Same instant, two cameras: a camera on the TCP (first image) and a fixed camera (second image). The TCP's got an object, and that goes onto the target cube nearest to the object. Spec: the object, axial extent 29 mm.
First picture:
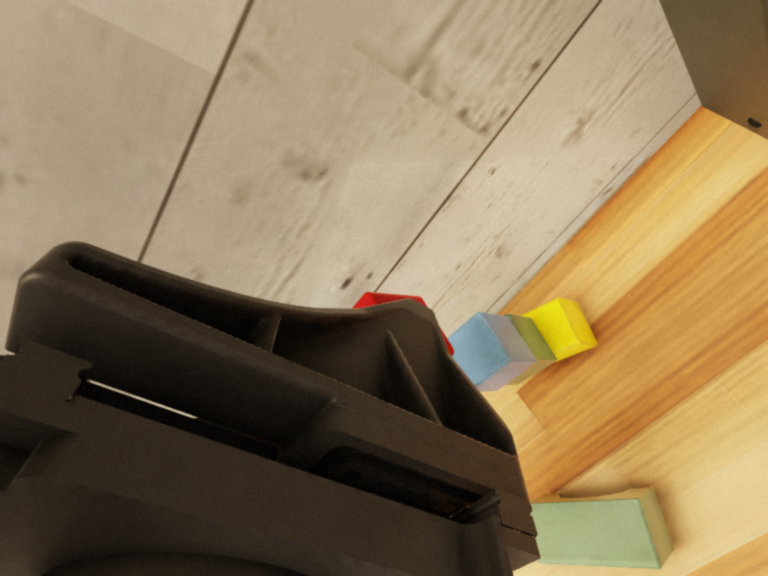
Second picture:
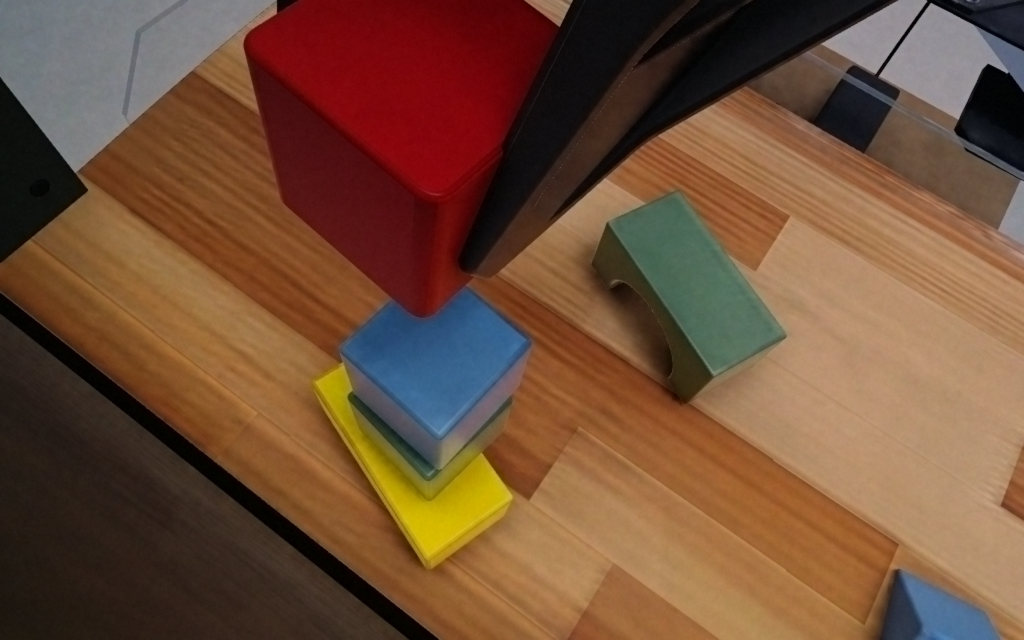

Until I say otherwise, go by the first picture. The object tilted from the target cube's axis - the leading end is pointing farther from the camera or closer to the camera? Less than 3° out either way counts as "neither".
neither

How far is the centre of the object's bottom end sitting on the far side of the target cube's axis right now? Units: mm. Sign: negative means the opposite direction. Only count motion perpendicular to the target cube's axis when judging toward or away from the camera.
-3.9

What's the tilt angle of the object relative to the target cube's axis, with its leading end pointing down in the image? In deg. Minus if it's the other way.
-4

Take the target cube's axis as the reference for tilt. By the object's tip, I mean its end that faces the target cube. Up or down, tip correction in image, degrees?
Down 4°

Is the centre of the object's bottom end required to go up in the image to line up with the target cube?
No
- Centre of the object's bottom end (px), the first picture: x=415, y=344
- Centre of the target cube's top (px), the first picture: x=472, y=351
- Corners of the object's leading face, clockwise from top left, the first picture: x=420, y=293, x=457, y=353, x=410, y=395, x=379, y=336
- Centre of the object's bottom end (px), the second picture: x=418, y=199
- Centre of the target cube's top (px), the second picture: x=436, y=344
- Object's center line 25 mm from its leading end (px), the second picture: x=426, y=77
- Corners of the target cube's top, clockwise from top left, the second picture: x=335, y=347, x=433, y=257, x=535, y=340, x=440, y=441
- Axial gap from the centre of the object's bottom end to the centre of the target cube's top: 48.1 mm
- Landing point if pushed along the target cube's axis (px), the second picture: x=424, y=328
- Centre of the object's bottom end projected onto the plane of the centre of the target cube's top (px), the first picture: x=479, y=348
